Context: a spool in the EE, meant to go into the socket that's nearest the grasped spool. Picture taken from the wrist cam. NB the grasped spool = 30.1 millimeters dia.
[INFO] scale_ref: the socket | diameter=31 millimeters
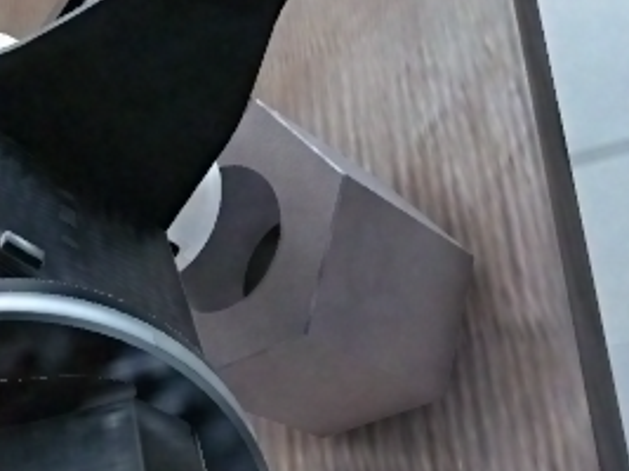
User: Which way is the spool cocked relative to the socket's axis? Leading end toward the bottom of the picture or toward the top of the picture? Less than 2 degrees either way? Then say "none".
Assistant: none
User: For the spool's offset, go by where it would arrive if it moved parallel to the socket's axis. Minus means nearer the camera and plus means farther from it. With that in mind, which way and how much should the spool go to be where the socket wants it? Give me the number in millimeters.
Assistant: -2.3 mm
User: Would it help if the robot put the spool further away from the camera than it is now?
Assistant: No
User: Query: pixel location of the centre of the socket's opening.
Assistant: x=217, y=236
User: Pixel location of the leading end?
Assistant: x=161, y=208
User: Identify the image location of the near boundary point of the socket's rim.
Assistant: x=271, y=264
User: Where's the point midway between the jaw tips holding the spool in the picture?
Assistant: x=43, y=137
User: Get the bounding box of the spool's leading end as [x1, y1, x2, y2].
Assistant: [106, 136, 221, 283]
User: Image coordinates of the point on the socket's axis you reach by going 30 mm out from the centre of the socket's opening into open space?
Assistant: x=115, y=185
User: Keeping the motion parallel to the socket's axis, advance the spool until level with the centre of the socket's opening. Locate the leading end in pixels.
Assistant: x=209, y=232
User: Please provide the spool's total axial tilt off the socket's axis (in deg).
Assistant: 1 degree
